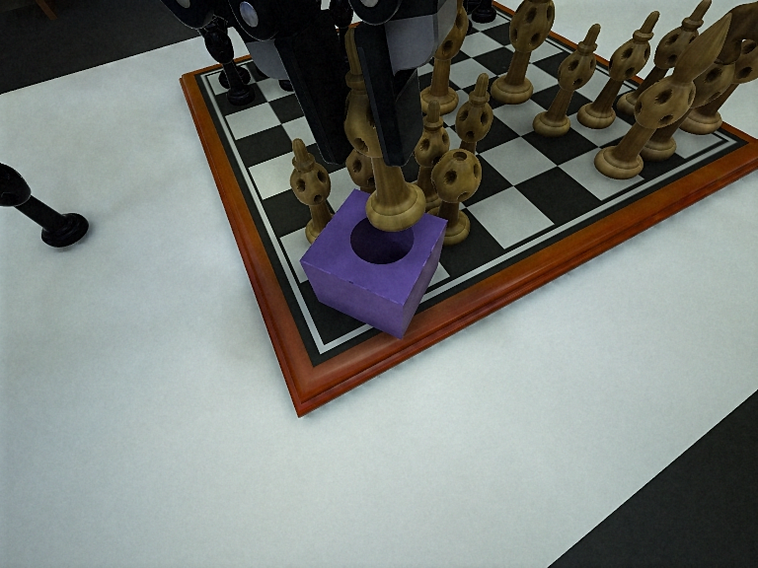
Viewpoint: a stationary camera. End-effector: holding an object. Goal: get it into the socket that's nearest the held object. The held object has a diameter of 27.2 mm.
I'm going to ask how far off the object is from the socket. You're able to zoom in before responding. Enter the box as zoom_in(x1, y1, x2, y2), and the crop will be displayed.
zoom_in(290, 0, 630, 340)
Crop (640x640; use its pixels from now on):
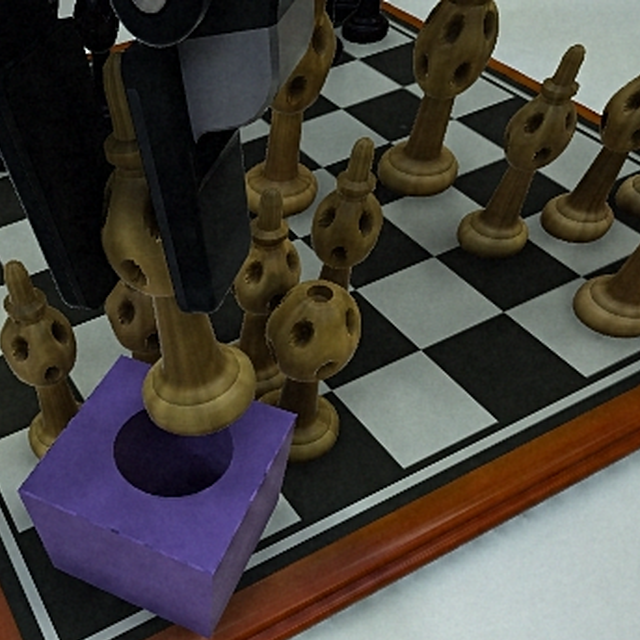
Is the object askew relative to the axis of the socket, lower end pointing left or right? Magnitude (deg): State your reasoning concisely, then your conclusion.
Lower end at (200, 396)
50 mm back along its center line: (149, 184)
If it were straight, that would be at (201, 186)
The difference has a component of 52.9 px left
At about 5.9 px/mm, that's 52.9 / 5.9 = 9.0 mm
Its top leans asin(9.0 / 50) = 10° that way, so its lower end points right
So: right, 10°
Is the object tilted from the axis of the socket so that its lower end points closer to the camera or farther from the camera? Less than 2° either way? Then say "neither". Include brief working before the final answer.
If it were straight, the object would be seen about 43° from end-on
It's seen about 47° from end-on
Its top leans 47 - 43 = 4° farther from the camera, so its lower end points closer to the camera
So: closer
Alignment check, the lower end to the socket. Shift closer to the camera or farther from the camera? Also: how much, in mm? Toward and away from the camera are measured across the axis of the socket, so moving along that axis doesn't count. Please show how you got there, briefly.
Lower end at (200, 396), socket at (173, 447)
Gap along the axis ≈ 9.7 mm
Pushed straight in, it lands at (200, 423)
Its miss has a component of 23.3 px farther from the camera
Scale that way ≈ 3.06 px/mm
Offset = 23.3 / 3.06 = 7.6 mm
So: closer, 7.6 mm
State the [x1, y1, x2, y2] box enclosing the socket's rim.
[113, 402, 233, 496]
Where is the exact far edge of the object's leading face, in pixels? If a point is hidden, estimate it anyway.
(199, 359)
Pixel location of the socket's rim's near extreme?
(173, 497)
